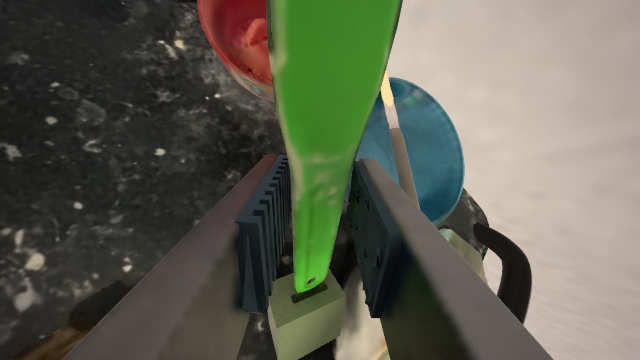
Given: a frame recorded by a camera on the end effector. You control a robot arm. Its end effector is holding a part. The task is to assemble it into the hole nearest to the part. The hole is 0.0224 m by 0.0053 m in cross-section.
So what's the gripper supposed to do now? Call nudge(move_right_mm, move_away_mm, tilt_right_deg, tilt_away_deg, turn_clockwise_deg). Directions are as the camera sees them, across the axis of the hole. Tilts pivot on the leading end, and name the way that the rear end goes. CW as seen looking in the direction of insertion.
nudge(-0.4, -2.0, -2, 14, 2)
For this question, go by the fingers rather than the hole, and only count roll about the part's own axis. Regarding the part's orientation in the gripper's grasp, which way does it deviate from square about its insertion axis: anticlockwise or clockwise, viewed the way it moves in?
Anticlockwise
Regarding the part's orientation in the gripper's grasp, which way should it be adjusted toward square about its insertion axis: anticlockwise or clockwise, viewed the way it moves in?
Clockwise
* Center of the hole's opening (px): (309, 292)
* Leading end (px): (310, 286)
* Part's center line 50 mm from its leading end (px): (316, 238)
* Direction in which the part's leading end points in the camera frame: [-0.08, 0.76, 0.64]
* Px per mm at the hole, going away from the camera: 1.6
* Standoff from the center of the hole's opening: 2.7 mm
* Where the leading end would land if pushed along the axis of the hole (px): (310, 289)
